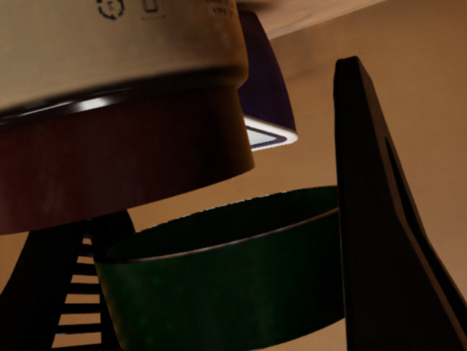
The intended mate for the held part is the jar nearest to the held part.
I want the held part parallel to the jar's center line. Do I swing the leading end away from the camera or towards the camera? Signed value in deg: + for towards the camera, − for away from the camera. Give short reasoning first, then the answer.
Leading end at [231, 217]
20 mm back along its center line: [251, 297]
If it were straight, that would be at [251, 297]
The difference has a component of 0.5 px towards the camera
At about 1.29 px/mm, that's 0.5 / 1.29 = 0.4 mm
Its tail end leans asin(0.4 / 20) = 1° that way, so its leading end points away from the camera
Final answer: +1

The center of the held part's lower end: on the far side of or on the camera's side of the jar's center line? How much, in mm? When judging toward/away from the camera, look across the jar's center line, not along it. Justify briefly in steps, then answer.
Leading end at [231, 217], jar at [129, 196]
Gap along the axis ≈ 11.0 mm
Pushed straight on, it lands at [220, 172]
Its miss has a component of 0.4 px away from the camera
Scale that way ≈ 0.31 px/mm
Offset = 0.4 / 0.31 = 1.3 mm
Final answer: far side, 1.3 mm
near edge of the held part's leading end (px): [252, 238]
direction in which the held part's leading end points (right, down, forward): [-0.23, -0.97, -0.09]
